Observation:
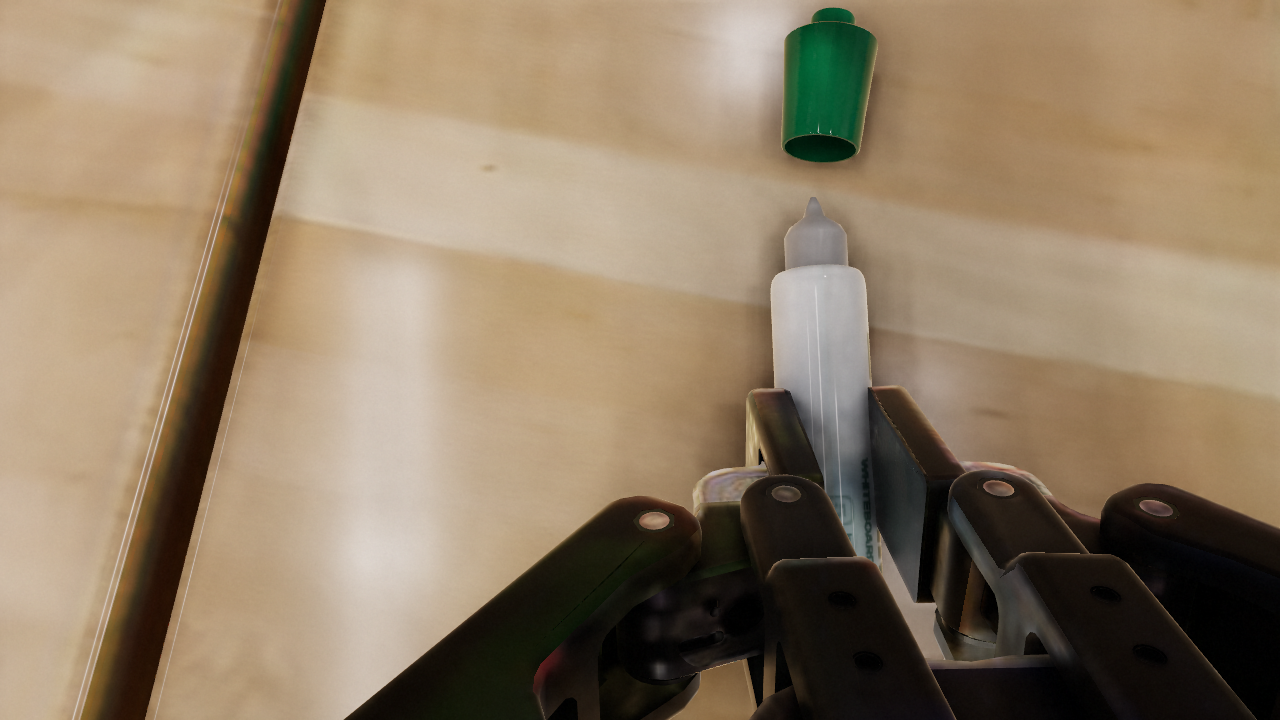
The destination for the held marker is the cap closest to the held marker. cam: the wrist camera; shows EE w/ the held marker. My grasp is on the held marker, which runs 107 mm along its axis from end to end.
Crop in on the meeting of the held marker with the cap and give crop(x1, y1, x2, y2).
crop(580, 80, 1030, 530)
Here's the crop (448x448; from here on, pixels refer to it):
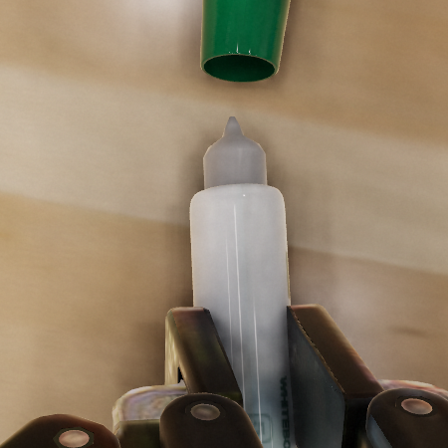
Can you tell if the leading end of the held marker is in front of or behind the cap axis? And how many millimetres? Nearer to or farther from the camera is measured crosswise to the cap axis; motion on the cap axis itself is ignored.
1.7 mm in front
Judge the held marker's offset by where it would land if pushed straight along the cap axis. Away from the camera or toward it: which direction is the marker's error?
Toward the camera.
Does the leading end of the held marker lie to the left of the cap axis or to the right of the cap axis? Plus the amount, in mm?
0.3 mm left
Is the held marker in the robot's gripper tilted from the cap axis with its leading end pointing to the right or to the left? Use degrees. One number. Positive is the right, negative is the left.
-8
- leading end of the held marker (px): [232, 117]
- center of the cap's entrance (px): [238, 68]
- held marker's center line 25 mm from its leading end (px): [238, 245]
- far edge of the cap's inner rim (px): [237, 81]
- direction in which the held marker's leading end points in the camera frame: [-0.02, -0.99, 0.15]
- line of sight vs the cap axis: 68°
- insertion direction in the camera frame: [0.12, -0.98, 0.13]
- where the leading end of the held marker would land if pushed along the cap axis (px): [237, 65]
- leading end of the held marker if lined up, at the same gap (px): [233, 120]
